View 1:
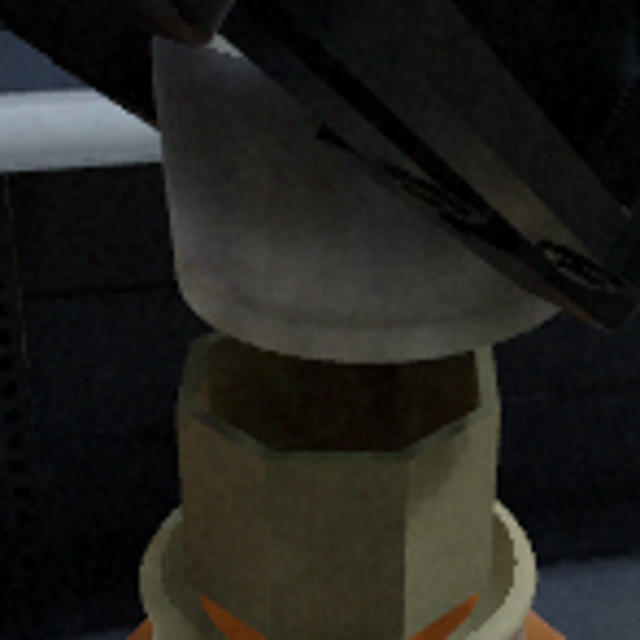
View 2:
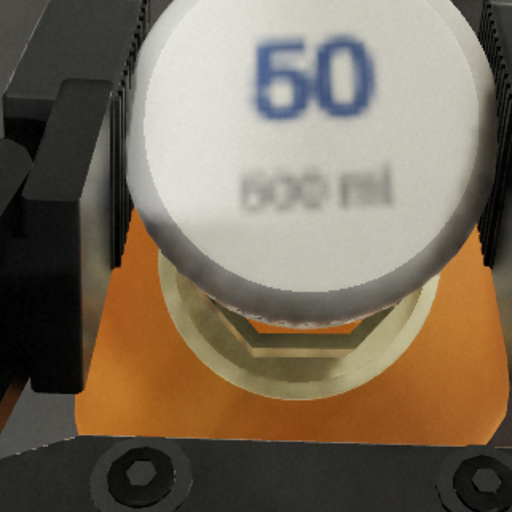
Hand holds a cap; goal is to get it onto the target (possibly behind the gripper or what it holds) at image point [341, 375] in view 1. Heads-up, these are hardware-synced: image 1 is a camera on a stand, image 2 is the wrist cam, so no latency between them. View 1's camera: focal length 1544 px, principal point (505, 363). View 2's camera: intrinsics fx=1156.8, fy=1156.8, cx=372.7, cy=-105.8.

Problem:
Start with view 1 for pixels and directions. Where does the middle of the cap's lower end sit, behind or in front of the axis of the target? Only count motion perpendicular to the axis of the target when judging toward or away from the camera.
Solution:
behind
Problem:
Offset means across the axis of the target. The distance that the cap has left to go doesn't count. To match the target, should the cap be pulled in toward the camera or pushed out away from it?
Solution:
Pulled in
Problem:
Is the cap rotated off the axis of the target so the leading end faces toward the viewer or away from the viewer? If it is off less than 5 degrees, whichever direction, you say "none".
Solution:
none
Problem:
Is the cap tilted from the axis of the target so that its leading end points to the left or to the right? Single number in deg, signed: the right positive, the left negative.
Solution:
3.1
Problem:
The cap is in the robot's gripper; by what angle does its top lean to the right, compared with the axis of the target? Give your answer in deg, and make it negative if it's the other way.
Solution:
-3.1
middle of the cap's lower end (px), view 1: (384, 259)
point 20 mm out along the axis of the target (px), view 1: (341, 137)
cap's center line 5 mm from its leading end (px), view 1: (382, 201)
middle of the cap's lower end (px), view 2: (309, 154)
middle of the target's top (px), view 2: (308, 220)
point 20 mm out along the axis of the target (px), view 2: (317, 184)
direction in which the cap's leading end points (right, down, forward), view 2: [-0.07, 0.36, 0.93]
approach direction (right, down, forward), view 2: [-0.09, 0.41, 0.91]
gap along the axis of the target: 8.4 mm
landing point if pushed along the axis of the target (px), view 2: (306, 171)
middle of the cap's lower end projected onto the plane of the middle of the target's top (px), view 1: (383, 351)
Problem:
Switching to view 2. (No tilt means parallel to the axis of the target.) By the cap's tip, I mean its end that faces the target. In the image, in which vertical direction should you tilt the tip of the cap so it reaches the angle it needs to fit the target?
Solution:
Down
